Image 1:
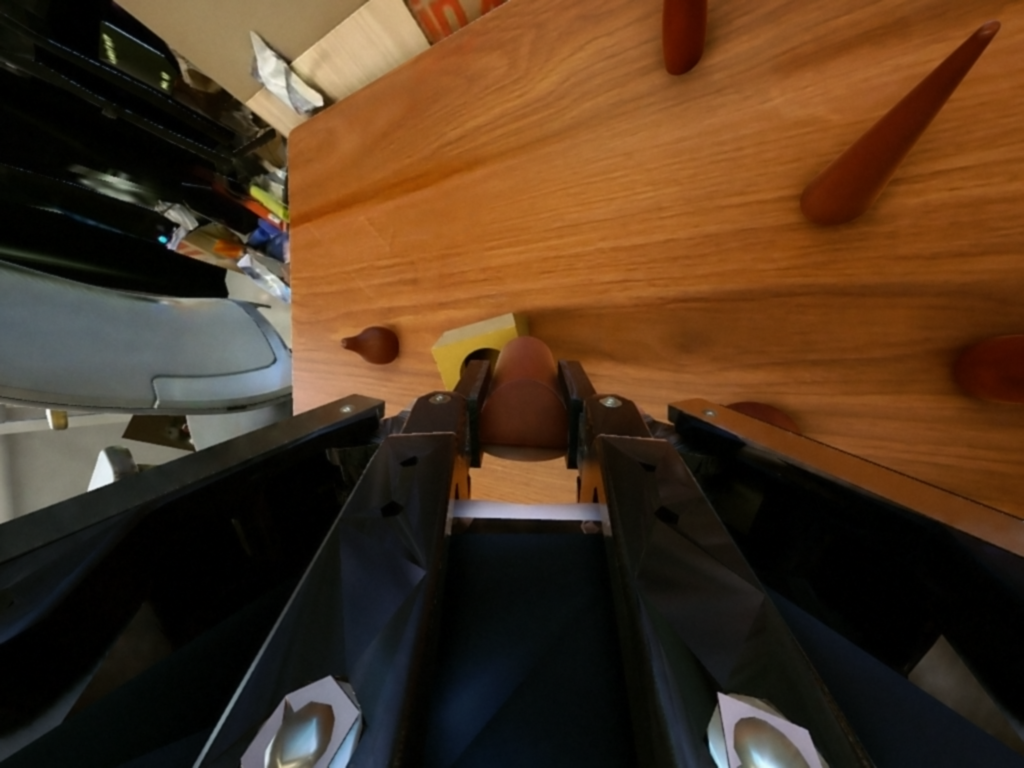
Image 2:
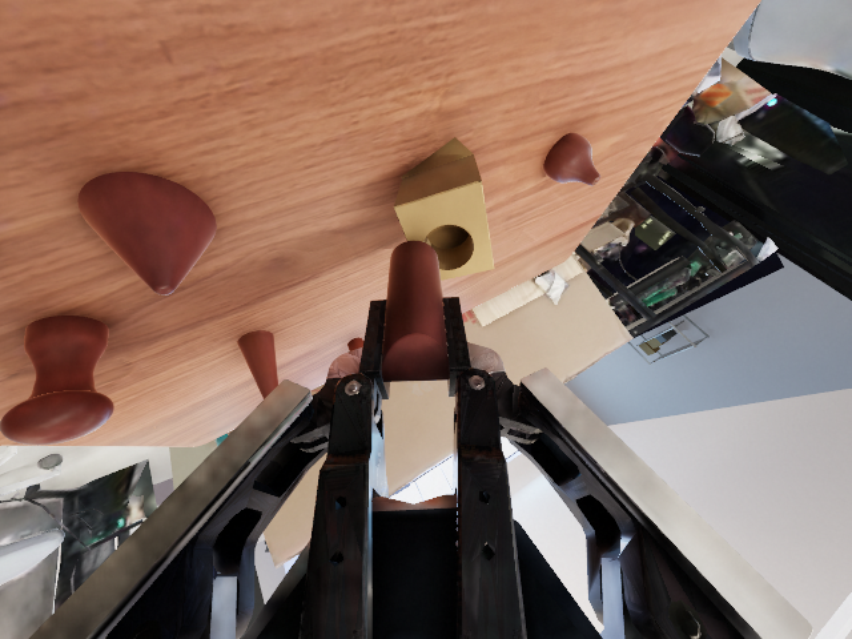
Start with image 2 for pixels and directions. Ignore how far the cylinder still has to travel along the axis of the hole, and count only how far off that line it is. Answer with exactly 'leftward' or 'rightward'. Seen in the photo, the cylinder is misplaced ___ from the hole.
leftward
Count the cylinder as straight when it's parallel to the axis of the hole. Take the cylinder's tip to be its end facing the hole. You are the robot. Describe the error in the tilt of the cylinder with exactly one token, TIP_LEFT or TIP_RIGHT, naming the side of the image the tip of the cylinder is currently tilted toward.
TIP_LEFT
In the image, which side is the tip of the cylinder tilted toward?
Left
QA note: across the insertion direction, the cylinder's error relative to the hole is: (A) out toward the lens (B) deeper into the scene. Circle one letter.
B
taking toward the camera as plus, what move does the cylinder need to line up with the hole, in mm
+8 mm
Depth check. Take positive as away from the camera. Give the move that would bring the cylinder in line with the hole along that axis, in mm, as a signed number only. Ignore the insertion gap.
-8
